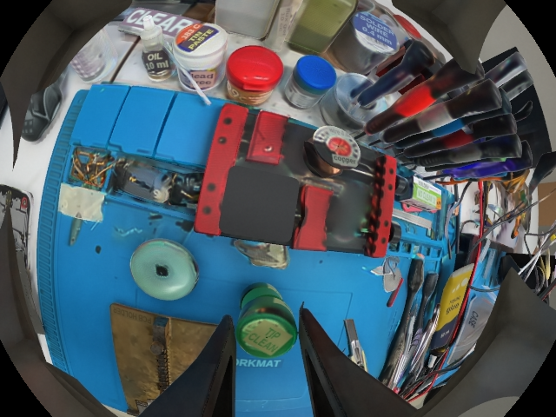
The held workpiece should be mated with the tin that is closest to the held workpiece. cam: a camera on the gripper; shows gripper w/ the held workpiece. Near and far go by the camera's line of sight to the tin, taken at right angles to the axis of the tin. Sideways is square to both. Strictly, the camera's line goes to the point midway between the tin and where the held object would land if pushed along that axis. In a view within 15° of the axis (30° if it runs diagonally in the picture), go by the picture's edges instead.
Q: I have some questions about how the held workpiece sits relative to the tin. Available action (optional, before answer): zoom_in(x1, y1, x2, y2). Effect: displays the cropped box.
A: zoom_in(210, 260, 320, 370)
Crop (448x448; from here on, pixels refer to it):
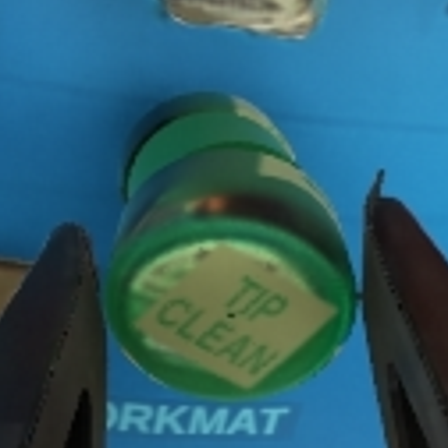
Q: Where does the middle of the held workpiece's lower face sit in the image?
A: (229, 249)
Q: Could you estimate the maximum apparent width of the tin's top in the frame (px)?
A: 182 px
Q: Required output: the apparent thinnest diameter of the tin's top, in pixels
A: 154 px
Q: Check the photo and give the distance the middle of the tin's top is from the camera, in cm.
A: 12.9 cm
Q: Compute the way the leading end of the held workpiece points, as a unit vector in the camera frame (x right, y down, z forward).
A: [-0.06, 0.04, 1.00]
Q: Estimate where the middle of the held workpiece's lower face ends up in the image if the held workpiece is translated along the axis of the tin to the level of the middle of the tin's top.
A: (214, 217)
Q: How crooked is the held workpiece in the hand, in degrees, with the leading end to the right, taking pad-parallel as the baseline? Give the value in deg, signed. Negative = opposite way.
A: 0
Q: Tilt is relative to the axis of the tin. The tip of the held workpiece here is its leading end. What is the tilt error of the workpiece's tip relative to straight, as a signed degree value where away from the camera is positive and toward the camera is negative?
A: +4°
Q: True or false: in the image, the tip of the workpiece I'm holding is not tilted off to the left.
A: True
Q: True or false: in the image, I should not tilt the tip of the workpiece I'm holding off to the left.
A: False
